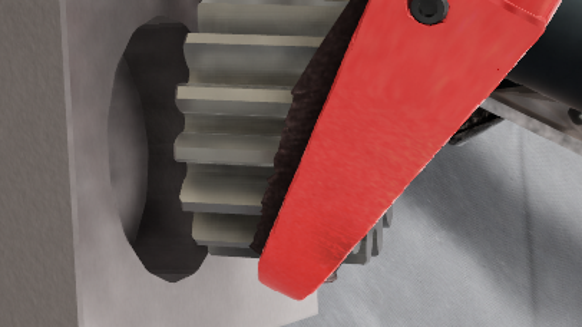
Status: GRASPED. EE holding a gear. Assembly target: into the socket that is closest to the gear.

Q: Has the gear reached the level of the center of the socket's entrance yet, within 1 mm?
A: No

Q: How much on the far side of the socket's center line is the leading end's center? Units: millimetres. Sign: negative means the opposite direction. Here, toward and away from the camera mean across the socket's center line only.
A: -2.8

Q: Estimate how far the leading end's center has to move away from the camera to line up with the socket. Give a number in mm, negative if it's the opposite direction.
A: +2.8
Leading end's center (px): [218, 122]
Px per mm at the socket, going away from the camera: 2.8

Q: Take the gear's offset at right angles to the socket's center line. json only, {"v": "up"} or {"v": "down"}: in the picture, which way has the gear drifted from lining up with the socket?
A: {"v": "up"}
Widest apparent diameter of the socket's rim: 266 px
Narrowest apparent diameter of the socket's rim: 119 px
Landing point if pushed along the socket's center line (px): [163, 124]
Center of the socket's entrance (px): [172, 150]
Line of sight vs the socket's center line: 63°
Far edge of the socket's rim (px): [227, 147]
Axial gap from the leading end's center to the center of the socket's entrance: 9.7 mm

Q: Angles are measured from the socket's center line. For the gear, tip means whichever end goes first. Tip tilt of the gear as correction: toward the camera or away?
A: As correction, the tip should be tilted 7° away from the camera.
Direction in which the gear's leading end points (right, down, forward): [-0.98, -0.06, 0.21]
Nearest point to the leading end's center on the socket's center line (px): [226, 148]
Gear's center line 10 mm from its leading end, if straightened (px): [276, 119]

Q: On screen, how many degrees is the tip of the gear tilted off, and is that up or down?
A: 4°, up
